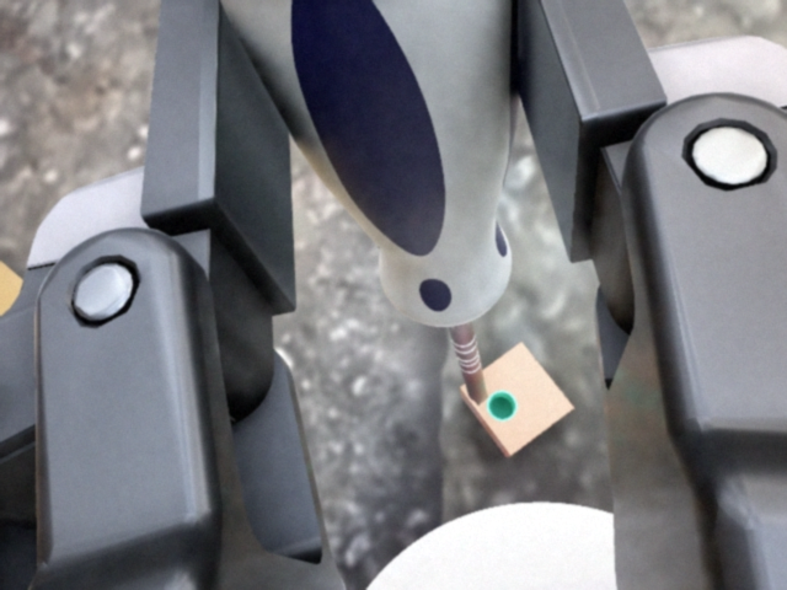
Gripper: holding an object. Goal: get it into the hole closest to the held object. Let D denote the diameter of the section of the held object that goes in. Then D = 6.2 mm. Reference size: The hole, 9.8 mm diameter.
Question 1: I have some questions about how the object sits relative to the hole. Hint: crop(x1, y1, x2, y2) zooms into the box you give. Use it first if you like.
crop(410, 340, 550, 480)
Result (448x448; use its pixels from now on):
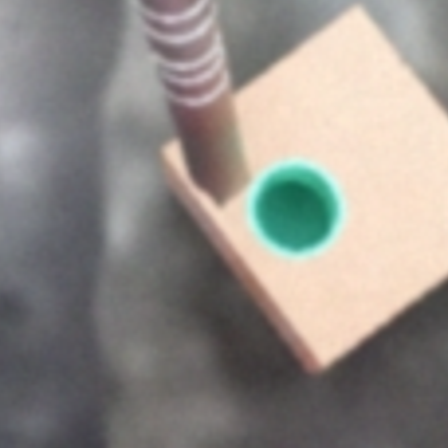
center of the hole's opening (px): (295, 208)
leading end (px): (225, 198)
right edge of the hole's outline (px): (339, 208)
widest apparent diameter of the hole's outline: 87 px
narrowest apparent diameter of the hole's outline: 82 px
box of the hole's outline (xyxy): [253, 166, 338, 251]
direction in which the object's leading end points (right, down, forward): [0.18, 0.41, 0.89]
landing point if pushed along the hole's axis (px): (224, 212)
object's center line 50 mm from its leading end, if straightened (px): (227, 149)
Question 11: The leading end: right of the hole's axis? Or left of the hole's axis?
left
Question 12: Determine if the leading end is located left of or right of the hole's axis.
left
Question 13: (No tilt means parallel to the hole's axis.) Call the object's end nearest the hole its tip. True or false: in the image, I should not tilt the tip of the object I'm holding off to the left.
False
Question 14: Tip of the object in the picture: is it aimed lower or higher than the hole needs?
lower
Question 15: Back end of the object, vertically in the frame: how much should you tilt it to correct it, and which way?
10°, down
